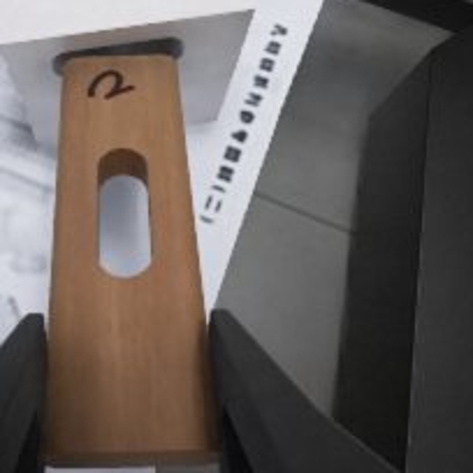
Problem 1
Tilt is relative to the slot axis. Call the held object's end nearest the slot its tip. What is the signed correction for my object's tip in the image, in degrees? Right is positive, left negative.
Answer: -5°

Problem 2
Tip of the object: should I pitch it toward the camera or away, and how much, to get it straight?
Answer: Toward, 21°

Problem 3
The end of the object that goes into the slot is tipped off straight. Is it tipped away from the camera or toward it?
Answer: away
